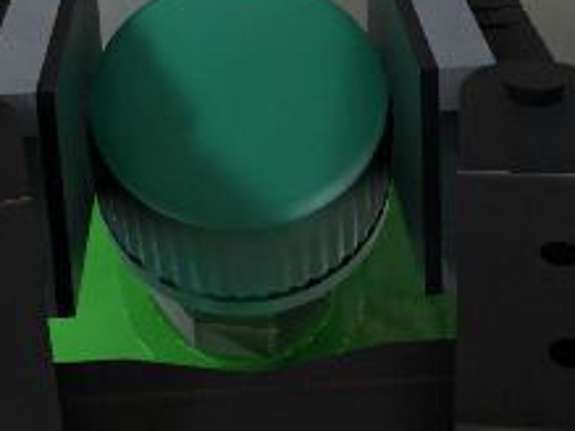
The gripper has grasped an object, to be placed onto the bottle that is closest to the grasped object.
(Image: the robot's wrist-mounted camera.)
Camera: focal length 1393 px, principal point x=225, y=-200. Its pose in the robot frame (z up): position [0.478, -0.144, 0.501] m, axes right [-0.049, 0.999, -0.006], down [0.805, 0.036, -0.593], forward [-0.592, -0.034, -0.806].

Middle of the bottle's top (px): x=244, y=225
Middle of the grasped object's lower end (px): x=243, y=174
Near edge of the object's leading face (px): x=240, y=316
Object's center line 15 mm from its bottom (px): x=238, y=96
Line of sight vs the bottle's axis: 19.4°
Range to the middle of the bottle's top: 18.1 cm
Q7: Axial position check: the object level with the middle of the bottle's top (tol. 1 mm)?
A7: No
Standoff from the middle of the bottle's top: 26.2 mm
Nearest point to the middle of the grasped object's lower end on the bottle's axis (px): x=245, y=142
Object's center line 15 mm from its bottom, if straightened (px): x=243, y=117
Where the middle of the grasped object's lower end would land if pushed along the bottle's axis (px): x=242, y=255
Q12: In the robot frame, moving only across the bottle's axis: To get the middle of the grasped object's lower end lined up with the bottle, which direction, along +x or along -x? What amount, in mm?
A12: -x, 3.7 mm
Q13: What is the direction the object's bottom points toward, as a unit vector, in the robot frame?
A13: [0.15, 0.04, -0.99]
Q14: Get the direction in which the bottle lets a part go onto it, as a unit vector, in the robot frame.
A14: [0.00, 0.00, -1.00]
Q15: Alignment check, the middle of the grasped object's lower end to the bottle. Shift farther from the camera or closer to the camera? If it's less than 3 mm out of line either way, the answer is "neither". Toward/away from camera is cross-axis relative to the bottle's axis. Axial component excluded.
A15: Farther
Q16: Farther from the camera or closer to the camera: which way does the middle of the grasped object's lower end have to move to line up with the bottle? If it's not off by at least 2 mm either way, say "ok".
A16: Farther
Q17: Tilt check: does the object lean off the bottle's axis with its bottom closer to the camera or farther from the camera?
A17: Closer
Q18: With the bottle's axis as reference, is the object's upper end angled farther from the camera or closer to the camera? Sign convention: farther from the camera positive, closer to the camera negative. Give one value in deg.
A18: +8.8
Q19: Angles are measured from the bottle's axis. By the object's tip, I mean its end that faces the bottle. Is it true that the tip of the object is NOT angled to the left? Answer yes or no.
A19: yes
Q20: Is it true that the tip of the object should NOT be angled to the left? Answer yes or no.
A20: no
